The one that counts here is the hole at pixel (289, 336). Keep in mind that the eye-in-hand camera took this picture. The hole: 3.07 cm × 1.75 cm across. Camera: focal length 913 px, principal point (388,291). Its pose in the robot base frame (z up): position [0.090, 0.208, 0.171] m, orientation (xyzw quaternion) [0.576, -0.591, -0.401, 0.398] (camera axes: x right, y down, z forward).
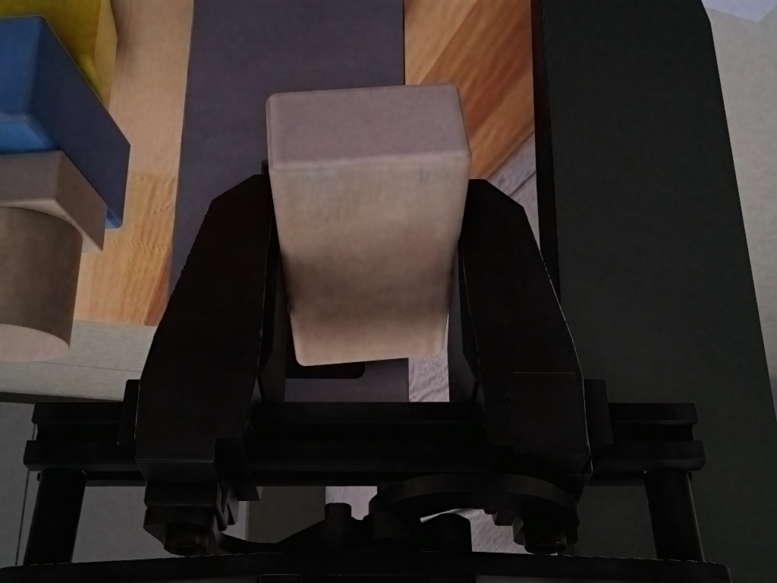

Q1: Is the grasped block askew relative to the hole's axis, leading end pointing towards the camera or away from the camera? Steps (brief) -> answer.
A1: If it were straight, the grasped block would be seen about 19° from end-on
It's seen about 29° from end-on
Its tail end leans 29 - 19 = 10° away from the camera, so its leading end points towards the camera
Final answer: Towards
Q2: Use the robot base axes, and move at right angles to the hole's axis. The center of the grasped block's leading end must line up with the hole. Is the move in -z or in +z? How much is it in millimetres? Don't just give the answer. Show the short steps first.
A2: Move right ≈ -15.7 mm, along [-0.04, -0.99, -0.13]
Move away from the camera ≈ 1.1 mm, along [0.01, 0.13, -0.99]
z: -15.7 × -0.13 + 1.1 × -0.99 = 1.0 mm
Final answer: +z, 1.0 mm
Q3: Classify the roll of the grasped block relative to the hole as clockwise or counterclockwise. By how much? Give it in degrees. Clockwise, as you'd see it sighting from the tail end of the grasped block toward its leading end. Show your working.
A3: Across its leading end, its midline runs from (295,335) to (438,323)
Matched to the hole, that would run from (295,329) to (438,329)
So it's rolled about 5° counterclockwise
Final answer: Counterclockwise, 5°
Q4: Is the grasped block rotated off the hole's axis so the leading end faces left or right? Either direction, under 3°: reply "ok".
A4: ok
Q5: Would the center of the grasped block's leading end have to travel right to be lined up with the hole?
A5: No
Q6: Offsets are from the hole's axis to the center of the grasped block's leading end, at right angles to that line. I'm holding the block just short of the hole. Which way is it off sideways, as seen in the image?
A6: Right.
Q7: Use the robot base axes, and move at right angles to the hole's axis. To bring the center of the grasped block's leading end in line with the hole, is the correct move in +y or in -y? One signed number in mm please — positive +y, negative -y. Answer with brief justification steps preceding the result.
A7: Move right ≈ -15.7 mm, along [-0.04, -0.99, -0.13]
Move away from the camera ≈ 1.1 mm, along [0.01, 0.13, -0.99]
y: -15.7 × -0.99 + 1.1 × 0.13 = 15.7 mm
Final answer: +15.7
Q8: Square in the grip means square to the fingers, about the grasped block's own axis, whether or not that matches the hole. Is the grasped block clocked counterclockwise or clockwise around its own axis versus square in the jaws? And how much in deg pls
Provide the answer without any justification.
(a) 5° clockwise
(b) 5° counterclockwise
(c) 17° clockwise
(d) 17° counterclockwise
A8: b
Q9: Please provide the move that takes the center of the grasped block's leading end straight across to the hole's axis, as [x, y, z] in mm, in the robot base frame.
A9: [0.7, 15.7, 0.9]
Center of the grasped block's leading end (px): (367,329)
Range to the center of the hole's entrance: 18.7 cm
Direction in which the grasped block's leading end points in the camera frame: [-0.02, 0.52, 0.85]
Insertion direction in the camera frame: [-0.02, 0.36, 0.93]
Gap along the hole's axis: 2.2 mm
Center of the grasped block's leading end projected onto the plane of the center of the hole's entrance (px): (367,332)
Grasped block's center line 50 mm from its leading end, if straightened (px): (367,221)
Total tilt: 10°
